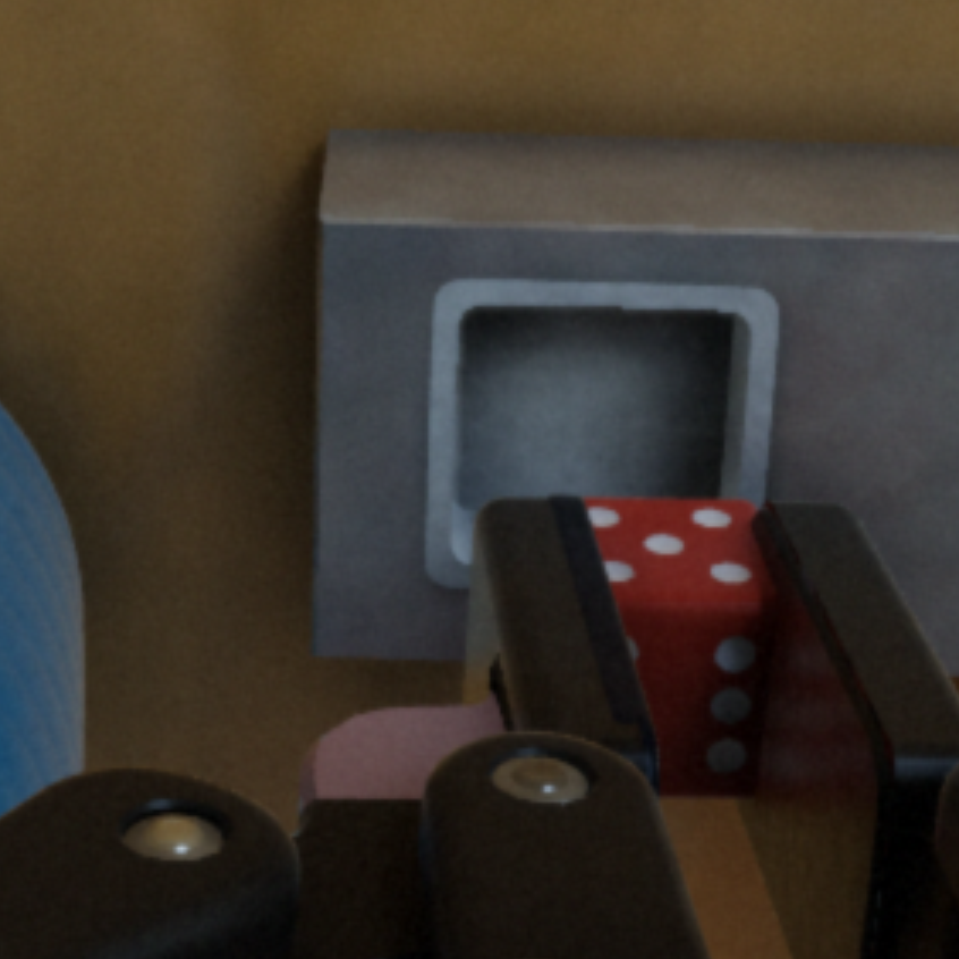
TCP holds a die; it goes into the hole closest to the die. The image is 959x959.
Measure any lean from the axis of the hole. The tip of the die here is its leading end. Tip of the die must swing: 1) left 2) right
2

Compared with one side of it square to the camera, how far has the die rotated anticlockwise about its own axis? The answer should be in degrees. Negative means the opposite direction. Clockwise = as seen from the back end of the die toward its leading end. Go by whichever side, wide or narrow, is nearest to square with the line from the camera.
-17

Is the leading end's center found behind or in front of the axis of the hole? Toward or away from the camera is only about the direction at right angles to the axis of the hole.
behind

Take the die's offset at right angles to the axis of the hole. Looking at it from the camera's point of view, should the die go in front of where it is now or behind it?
front
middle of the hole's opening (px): (598, 441)
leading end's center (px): (641, 588)
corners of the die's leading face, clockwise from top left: (539, 490), (757, 493), (739, 683), (528, 681)
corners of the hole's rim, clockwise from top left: (459, 303), (753, 311), (732, 573), (449, 565)
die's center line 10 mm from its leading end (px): (661, 662)
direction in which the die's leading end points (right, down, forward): [-0.03, -0.34, 0.94]
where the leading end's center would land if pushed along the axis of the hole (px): (630, 523)
